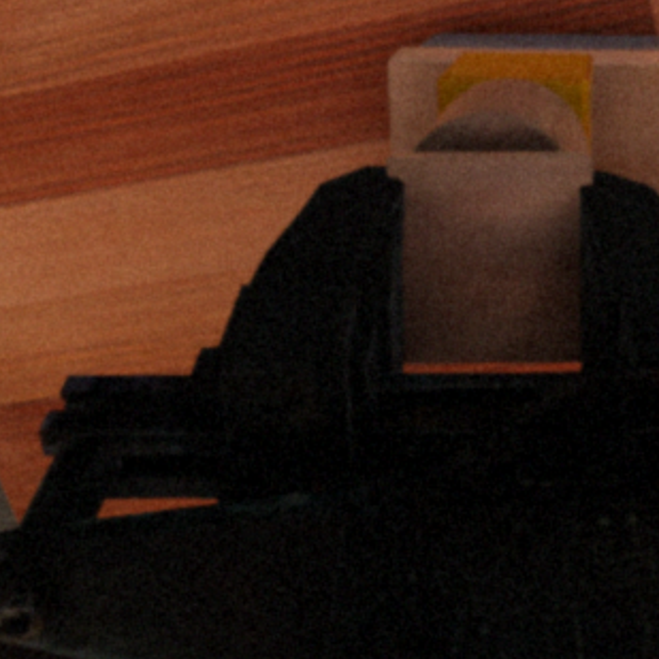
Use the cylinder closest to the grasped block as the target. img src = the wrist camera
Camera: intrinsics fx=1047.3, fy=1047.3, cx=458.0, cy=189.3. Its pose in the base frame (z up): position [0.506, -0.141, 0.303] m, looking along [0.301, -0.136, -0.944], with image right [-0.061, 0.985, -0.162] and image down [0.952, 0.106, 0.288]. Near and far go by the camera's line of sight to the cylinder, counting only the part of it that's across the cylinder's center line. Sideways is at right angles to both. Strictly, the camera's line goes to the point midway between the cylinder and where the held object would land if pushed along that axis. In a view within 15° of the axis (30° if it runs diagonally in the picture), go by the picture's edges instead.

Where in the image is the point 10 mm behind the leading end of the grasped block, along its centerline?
(490, 256)
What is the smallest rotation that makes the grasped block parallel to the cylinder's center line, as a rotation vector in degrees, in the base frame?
[8, 12, 0]
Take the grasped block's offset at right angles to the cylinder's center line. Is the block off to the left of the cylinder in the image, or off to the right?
It's off to the right.
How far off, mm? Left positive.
-2.8 mm
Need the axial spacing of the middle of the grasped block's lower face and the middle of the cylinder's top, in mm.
5.5 mm
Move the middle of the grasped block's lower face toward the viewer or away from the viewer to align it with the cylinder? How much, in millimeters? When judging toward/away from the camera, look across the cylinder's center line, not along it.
Toward, 4.7 mm
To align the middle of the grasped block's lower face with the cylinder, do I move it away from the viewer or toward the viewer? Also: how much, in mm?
Toward, 4.7 mm
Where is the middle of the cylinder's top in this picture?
(488, 202)
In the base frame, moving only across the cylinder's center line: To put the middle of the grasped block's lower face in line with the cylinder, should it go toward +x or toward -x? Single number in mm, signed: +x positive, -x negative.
-5.3
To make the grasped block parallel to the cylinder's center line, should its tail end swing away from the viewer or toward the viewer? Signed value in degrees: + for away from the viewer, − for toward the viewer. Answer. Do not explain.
14
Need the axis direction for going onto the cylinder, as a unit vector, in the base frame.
[0.00, 0.00, -1.00]
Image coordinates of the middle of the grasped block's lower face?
(489, 246)
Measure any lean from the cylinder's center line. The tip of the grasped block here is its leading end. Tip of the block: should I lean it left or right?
Right.
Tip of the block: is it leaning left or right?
Left.
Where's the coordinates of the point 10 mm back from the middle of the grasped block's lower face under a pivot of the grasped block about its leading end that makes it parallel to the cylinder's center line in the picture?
(479, 269)
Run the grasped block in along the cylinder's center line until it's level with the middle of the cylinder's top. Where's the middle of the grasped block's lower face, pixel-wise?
(493, 235)
